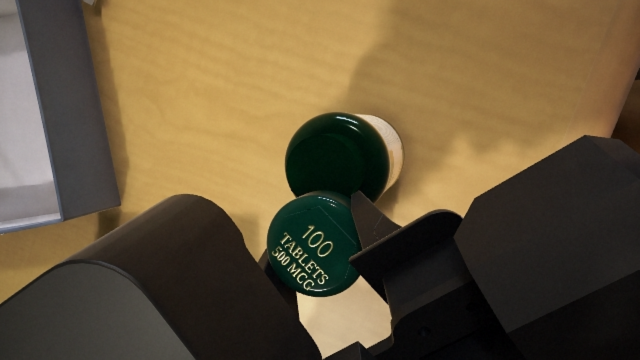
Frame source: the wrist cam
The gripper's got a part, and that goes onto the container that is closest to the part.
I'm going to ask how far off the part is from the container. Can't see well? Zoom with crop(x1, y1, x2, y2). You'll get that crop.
crop(130, 20, 470, 360)
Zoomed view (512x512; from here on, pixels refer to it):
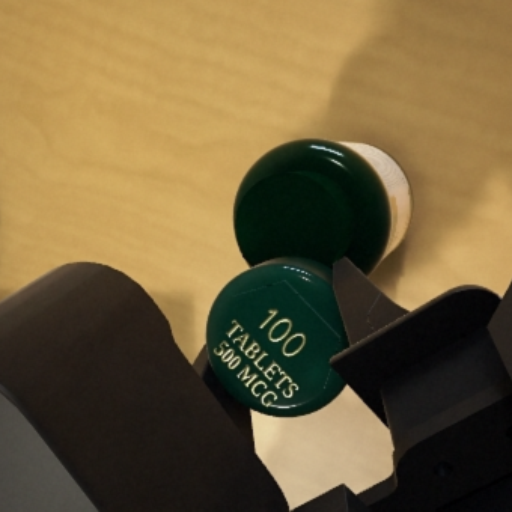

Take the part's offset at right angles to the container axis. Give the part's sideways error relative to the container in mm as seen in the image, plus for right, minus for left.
+3.1 mm

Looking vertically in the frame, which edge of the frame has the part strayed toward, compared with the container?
The bottom edge

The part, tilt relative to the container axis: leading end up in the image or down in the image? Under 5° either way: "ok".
ok
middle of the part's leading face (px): (294,327)
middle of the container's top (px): (287,228)
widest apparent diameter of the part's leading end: 144 px
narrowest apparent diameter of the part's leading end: 135 px
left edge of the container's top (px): (234,226)
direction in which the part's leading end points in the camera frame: [0.24, -0.11, 0.96]
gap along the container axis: 0.0045 m
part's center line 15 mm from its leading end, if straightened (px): (279,340)
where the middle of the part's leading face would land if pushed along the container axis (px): (298,323)
